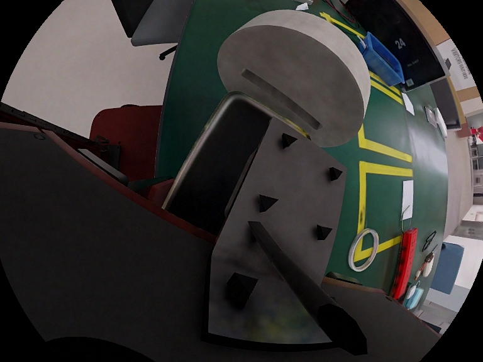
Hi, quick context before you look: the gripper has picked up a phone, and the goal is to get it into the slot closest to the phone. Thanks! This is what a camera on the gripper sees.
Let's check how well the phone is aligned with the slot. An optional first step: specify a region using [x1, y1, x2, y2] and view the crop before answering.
[130, 20, 410, 300]
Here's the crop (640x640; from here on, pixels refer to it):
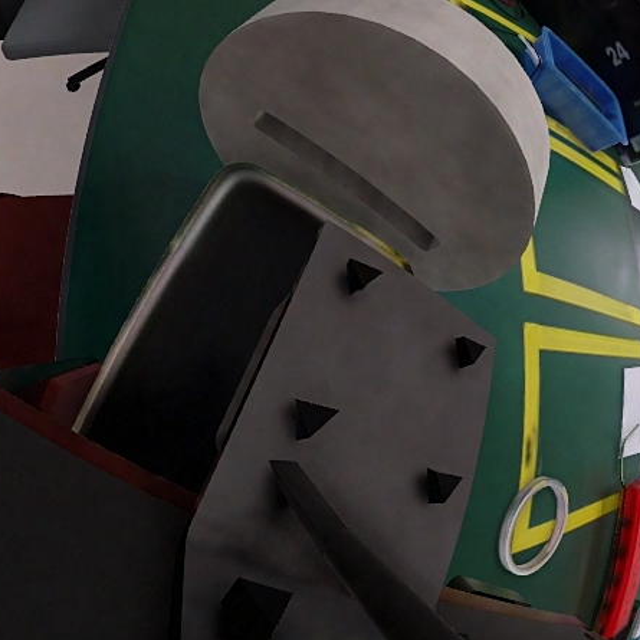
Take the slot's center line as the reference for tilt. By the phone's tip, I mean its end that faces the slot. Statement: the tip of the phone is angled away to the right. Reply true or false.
false
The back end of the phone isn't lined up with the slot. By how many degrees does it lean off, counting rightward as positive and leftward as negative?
+5°
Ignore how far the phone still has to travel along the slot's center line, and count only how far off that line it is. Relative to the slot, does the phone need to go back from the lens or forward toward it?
Forward toward the lens, 2.3 mm.
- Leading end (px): (329, 213)
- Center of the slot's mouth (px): (349, 180)
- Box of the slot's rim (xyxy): [252, 107, 443, 252]
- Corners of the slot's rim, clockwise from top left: (259, 107), (443, 243), (424, 252), (252, 126)
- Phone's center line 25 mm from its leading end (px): (301, 267)
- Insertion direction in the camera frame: [0.53, -0.84, 0.12]
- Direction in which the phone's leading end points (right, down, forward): [0.45, -0.89, 0.13]
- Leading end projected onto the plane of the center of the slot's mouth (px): (348, 183)
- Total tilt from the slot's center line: 5 degrees
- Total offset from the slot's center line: 2.3 mm
